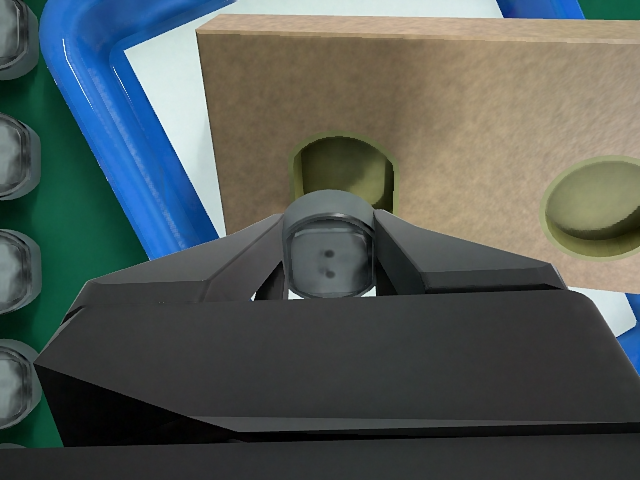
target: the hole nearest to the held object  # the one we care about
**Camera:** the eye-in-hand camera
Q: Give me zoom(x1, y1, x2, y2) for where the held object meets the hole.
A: zoom(240, 70, 450, 280)
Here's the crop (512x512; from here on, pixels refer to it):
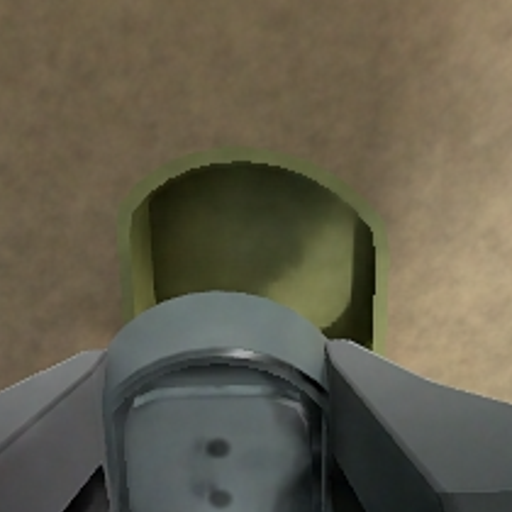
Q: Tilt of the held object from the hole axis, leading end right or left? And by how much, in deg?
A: 12° left
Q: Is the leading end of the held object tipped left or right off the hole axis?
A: left
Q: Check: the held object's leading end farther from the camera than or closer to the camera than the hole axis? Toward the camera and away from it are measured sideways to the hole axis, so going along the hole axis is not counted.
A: farther
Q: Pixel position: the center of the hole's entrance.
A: (251, 291)
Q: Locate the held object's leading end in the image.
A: (219, 398)
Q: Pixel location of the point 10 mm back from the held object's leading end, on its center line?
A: (219, 452)
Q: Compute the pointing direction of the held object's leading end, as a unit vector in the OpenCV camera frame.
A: [0.02, -0.56, 0.83]
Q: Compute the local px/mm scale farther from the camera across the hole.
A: 7.5
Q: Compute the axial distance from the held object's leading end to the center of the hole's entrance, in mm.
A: 15
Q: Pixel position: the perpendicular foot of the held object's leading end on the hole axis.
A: (220, 359)
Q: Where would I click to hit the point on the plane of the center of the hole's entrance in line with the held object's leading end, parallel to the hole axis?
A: (249, 329)
